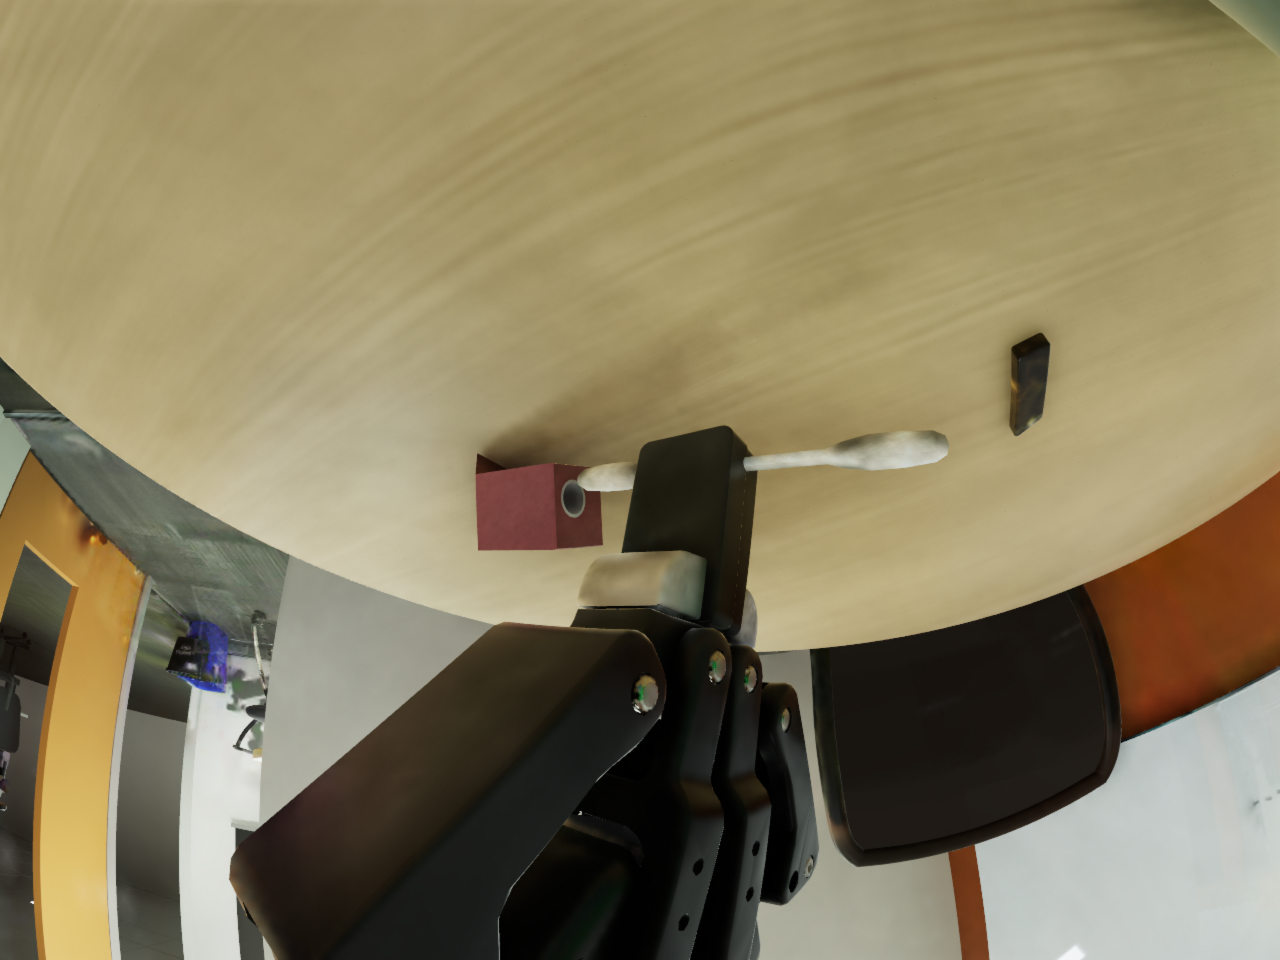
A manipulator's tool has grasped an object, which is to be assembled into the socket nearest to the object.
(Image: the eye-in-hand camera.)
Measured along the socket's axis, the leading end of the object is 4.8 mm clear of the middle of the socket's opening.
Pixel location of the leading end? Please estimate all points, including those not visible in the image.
(580, 480)
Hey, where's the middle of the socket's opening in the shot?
(573, 498)
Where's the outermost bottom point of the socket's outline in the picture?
(575, 514)
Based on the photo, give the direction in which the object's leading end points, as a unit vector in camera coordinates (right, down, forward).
[-0.78, 0.07, 0.62]
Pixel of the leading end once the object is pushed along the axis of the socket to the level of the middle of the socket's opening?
(565, 482)
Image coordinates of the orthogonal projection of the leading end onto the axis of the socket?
(589, 497)
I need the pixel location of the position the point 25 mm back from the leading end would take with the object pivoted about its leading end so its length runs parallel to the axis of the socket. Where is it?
(672, 469)
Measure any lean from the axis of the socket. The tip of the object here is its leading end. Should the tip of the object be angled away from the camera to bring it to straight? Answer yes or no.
no
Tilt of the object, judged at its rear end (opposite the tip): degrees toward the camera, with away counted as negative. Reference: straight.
6°
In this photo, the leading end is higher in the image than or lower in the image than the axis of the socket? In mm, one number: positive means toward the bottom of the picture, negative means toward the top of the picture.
-4.2
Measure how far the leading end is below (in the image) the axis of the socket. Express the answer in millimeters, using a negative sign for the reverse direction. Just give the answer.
-4.2
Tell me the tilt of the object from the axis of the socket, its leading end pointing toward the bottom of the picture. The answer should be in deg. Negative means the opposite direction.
-1
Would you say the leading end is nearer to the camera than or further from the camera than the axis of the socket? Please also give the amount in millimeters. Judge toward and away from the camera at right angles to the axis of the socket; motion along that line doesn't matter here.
2.5 mm nearer
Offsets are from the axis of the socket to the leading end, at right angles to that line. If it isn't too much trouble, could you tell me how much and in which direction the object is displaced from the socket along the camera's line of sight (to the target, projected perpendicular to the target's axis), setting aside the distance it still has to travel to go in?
2.5 mm toward the camera
